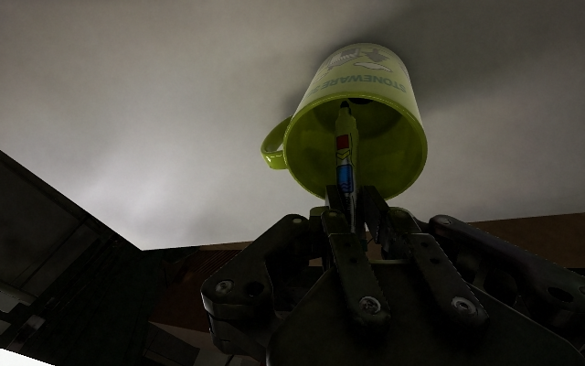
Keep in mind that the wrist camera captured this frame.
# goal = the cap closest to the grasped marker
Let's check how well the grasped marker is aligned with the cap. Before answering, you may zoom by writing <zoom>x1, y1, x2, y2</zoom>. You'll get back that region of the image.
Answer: <zoom>310, 40, 410, 140</zoom>
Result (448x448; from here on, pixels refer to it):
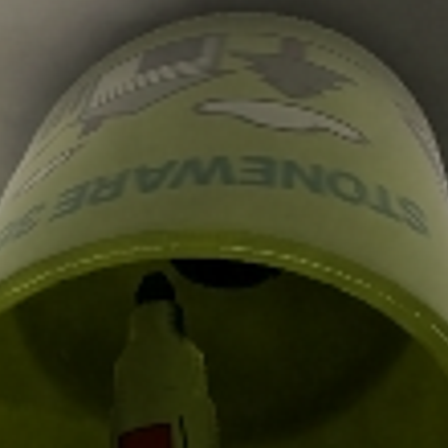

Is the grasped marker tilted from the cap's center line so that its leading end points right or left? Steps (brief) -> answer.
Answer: Leading end at (153, 274)
20 mm back along its center line: (159, 385)
If it were straight, that would be at (126, 383)
The difference has a component of 32.7 px right
At about 6.14 px/mm, that's 32.7 / 6.14 = 5.3 mm
Its tail end leans asin(5.3 / 20) = 15° that way, so its leading end points left
So: left
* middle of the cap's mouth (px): (221, 260)
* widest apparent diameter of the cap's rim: 92 px
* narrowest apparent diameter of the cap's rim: 51 px
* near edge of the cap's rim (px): (229, 234)
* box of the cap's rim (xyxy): [176, 233, 268, 285]
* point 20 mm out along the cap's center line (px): (195, 370)
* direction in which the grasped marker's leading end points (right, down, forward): [0.00, -0.98, 0.22]
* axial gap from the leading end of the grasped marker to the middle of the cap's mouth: 4.9 mm
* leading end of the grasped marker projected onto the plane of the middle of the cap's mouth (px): (160, 248)
